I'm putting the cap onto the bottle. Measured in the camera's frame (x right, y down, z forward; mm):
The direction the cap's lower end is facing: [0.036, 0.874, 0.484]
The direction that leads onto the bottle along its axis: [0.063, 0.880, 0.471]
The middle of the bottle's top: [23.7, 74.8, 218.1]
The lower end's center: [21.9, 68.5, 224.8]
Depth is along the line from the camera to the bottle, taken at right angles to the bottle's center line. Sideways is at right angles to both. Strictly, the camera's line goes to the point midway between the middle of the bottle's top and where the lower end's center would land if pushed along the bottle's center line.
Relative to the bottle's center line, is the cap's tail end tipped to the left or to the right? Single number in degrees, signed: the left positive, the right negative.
-2
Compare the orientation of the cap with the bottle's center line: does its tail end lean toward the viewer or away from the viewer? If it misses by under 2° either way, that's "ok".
ok
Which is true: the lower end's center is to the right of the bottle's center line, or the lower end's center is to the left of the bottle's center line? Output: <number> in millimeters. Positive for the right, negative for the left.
-2.2
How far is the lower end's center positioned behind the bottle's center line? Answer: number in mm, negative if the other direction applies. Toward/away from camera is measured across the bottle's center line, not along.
8.7
